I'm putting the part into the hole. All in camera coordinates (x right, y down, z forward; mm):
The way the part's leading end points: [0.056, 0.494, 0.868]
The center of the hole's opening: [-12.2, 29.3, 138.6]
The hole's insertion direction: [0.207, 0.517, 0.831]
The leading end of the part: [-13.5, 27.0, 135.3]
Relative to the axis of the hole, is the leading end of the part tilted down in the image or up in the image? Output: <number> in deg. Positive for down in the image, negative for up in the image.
-2

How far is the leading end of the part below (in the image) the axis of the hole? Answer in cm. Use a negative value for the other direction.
-0.02

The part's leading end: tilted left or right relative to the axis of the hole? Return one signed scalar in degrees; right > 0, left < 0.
-9
